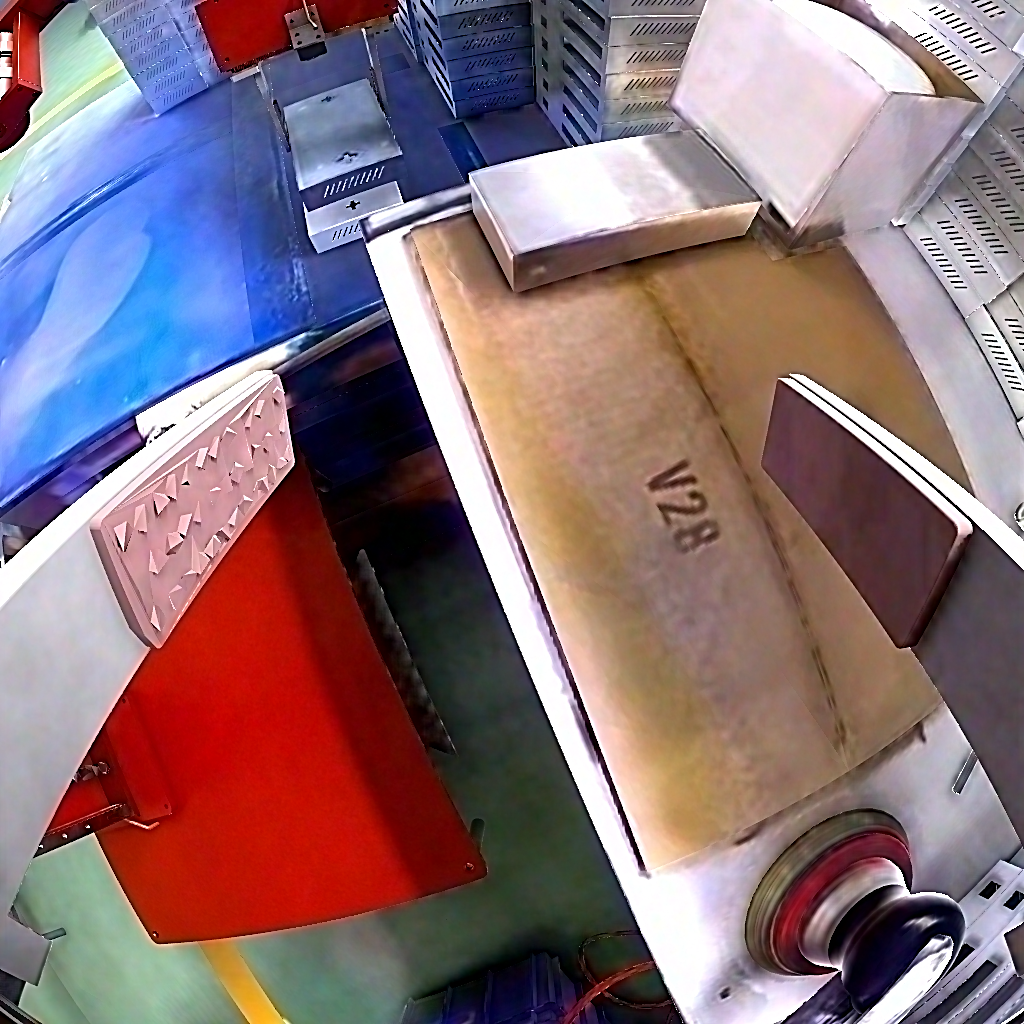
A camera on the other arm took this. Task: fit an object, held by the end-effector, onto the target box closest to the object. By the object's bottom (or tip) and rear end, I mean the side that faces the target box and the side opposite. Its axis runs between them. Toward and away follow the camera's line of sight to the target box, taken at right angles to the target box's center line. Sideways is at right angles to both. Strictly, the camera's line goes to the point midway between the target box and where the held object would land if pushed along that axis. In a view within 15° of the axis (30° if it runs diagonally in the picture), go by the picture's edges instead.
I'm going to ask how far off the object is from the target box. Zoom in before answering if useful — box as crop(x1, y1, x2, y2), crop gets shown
crop(250, 70, 500, 320)
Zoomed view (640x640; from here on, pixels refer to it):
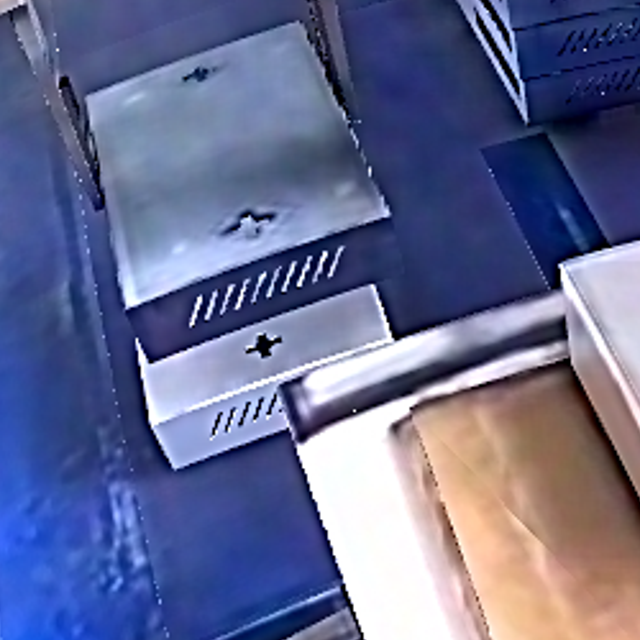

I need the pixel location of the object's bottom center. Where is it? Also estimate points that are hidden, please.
(238, 198)

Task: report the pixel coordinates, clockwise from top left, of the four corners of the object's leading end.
(105, 144), (314, 70), (405, 273), (149, 364)

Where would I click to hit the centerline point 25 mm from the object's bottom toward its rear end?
(221, 149)

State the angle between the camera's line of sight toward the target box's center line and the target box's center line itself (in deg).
52°

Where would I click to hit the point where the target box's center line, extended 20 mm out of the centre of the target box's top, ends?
(223, 215)

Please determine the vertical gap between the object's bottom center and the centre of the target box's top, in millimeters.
26.4 mm

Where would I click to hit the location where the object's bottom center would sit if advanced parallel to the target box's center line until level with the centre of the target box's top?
(255, 245)

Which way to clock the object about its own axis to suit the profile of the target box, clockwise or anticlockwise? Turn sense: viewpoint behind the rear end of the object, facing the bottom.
clockwise

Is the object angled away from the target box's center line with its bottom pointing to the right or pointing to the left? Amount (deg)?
left, 1°

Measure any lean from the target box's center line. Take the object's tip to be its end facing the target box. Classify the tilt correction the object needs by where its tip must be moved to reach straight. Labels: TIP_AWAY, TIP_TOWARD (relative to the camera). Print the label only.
TIP_AWAY

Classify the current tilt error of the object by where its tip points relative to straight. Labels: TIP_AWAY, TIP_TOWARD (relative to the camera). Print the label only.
TIP_TOWARD

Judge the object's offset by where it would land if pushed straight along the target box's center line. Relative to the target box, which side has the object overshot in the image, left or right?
Right

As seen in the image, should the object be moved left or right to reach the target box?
Left
